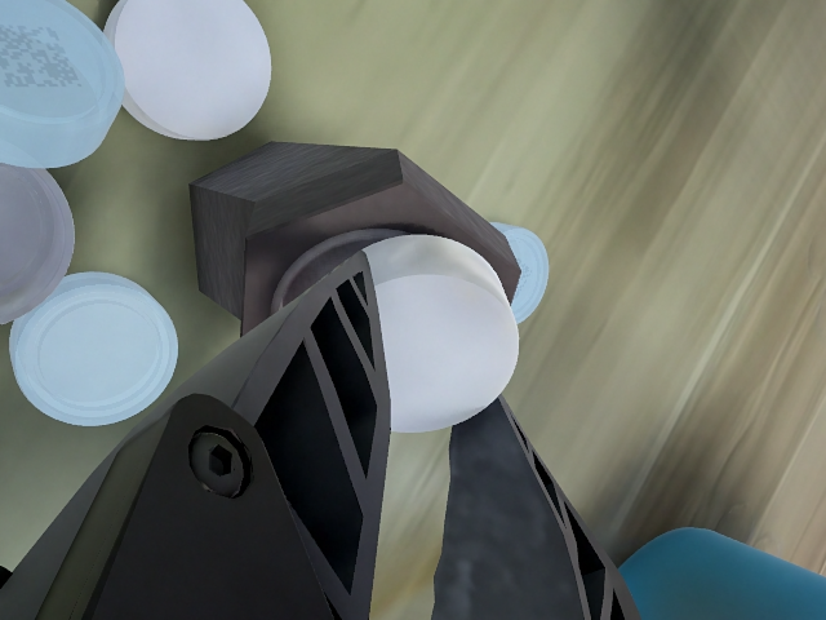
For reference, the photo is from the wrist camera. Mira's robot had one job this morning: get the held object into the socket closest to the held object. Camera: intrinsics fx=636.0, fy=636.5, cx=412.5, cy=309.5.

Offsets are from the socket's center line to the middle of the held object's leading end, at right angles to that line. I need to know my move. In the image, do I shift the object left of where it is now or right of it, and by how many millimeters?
Left of it, 6.5 mm
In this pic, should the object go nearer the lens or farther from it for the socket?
Farther
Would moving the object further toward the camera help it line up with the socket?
No
